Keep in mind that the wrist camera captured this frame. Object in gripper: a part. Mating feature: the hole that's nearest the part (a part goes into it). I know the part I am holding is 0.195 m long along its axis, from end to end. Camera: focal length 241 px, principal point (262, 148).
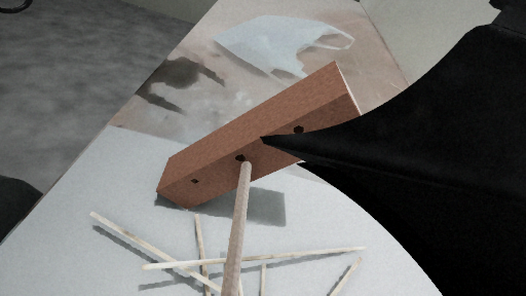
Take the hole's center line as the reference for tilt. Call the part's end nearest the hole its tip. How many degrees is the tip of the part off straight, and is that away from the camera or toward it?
8°, away from the camera

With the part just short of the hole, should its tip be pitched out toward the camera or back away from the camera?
Out toward the camera

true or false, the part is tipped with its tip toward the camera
false

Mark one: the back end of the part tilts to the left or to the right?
left

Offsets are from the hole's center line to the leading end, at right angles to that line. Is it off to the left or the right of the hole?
right

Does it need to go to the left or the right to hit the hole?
left

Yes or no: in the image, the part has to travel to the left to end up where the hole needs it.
Yes

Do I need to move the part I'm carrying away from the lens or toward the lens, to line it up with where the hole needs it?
I need to move it toward the lens.

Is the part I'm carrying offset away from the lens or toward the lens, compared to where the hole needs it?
It's offset away from the lens.
